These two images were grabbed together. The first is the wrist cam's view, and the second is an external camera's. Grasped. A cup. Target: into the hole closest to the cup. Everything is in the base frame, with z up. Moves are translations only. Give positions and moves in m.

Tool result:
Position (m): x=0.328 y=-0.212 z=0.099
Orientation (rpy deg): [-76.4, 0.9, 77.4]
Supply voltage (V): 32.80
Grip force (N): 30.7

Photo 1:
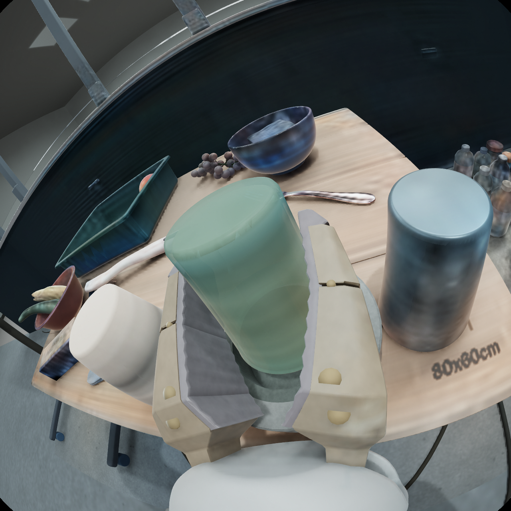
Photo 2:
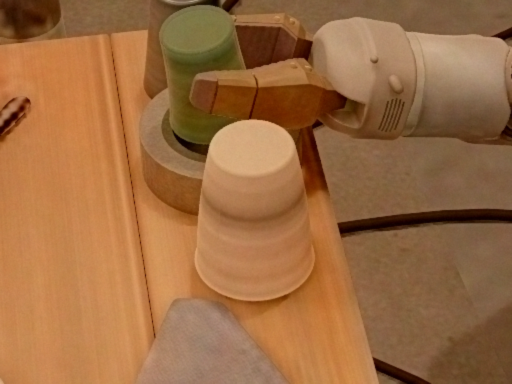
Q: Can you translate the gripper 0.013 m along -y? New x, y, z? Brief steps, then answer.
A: Now at x=0.328 y=-0.212 z=0.099
Move by x=0.000 y=-0.013 z=0.000
x: 0.328 + 0.000 = 0.328
y: -0.212 - 0.013 = -0.225
z: 0.099 + 0.000 = 0.099
Answer: x=0.328 y=-0.225 z=0.099

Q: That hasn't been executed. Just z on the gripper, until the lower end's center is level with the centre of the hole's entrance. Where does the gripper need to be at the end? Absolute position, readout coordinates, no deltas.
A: x=0.328 y=-0.212 z=0.093

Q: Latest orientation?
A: [-76.4, 0.9, 77.4]
